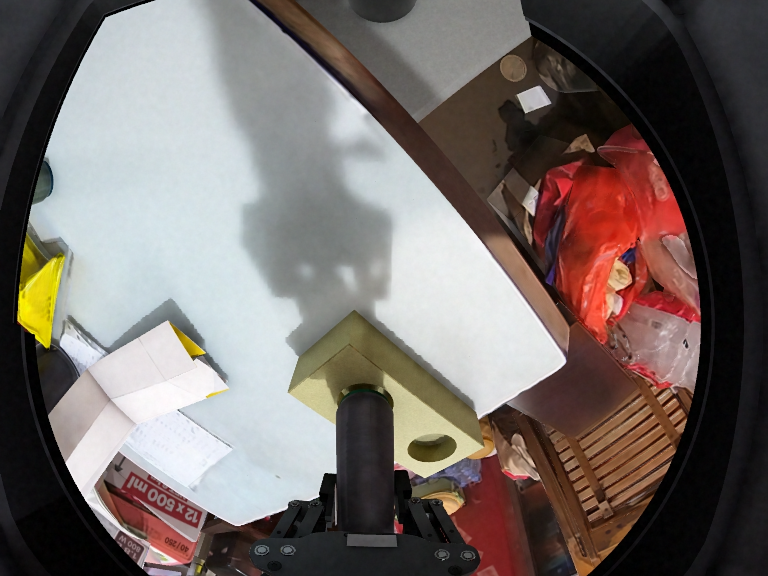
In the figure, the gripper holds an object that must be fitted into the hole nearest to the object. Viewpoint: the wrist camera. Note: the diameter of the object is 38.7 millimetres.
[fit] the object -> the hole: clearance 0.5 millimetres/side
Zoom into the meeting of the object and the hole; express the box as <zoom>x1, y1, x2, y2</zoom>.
<zoom>170, 280, 440, 550</zoom>
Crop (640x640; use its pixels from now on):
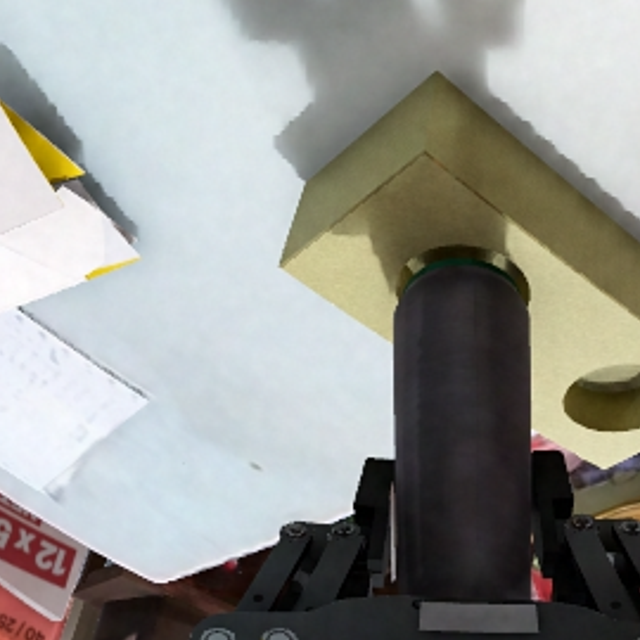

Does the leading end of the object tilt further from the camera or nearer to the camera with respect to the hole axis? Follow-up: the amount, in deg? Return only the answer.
Further, 4 degrees

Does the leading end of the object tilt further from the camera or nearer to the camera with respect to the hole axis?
Further

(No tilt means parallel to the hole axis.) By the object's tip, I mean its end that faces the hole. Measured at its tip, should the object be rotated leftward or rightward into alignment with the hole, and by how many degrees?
Rightward, 3°
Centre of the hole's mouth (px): (462, 293)
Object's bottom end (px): (461, 302)
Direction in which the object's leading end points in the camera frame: [-0.05, -0.40, 0.91]
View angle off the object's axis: 43 degrees
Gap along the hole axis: 2.9 mm
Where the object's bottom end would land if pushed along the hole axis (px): (462, 295)
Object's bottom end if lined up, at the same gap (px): (462, 301)
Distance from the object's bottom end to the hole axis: 0.7 mm
